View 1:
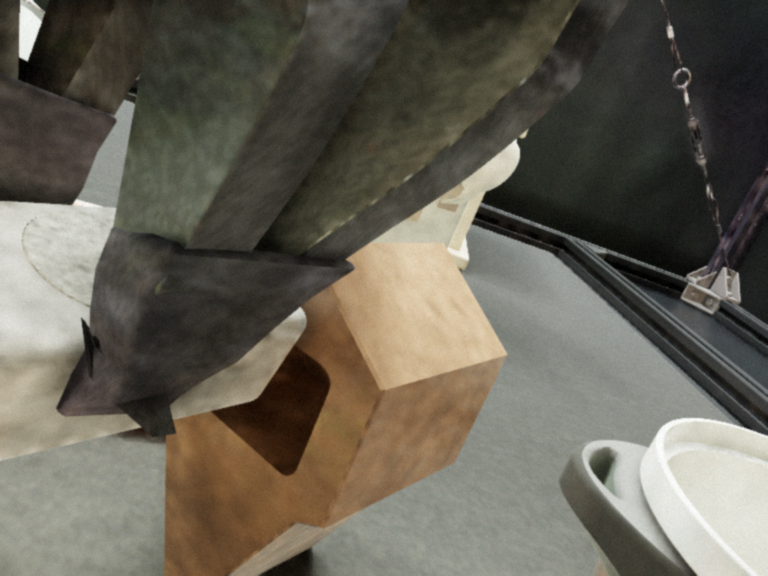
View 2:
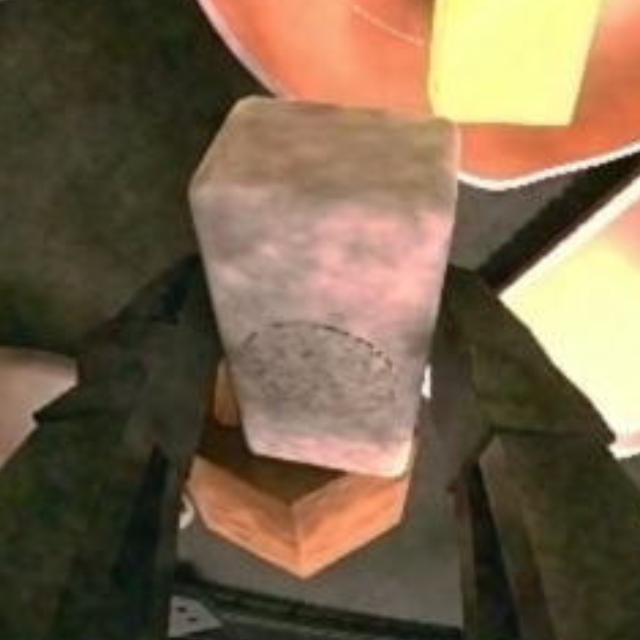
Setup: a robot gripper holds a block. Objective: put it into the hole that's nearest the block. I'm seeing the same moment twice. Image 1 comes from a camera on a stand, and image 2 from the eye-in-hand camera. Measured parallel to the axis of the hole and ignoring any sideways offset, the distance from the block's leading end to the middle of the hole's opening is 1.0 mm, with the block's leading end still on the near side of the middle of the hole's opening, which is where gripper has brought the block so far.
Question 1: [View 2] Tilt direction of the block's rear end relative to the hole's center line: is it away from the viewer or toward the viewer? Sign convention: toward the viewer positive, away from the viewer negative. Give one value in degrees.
0.4
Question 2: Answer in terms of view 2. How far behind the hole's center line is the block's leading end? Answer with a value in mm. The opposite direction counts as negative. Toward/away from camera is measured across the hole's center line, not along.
-12
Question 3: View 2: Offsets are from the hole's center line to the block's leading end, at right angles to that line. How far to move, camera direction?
12 mm away from the camera.
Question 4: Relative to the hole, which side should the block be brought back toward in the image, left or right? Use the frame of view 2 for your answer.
Left
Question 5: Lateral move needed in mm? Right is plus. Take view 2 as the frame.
-8 mm
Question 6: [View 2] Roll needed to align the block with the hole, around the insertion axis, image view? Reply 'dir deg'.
ccw 13.4
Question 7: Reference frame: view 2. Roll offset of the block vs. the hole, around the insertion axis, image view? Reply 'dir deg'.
cw 13.4
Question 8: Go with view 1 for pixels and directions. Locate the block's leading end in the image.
(240, 305)
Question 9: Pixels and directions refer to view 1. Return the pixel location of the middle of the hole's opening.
(254, 382)
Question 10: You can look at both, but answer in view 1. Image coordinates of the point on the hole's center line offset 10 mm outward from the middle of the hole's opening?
(212, 391)
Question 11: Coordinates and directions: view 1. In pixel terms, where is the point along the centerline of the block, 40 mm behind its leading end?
(27, 322)
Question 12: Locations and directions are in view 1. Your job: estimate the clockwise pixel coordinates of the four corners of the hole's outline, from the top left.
(219, 288), (335, 375), (291, 482), (184, 388)
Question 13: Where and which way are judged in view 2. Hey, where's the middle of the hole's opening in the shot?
(291, 376)
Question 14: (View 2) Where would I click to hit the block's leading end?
(334, 422)
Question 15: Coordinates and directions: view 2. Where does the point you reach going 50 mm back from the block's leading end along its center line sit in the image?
(332, 230)
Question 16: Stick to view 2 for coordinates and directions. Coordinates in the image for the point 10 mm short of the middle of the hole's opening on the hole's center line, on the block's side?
(288, 347)
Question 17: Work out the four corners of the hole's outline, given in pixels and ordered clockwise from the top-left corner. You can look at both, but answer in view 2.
(220, 335), (363, 331), (371, 421), (213, 426)
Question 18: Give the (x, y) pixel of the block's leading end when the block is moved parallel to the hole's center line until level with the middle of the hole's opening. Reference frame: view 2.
(334, 424)
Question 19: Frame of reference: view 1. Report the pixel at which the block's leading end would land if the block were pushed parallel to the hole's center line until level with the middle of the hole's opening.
(244, 305)
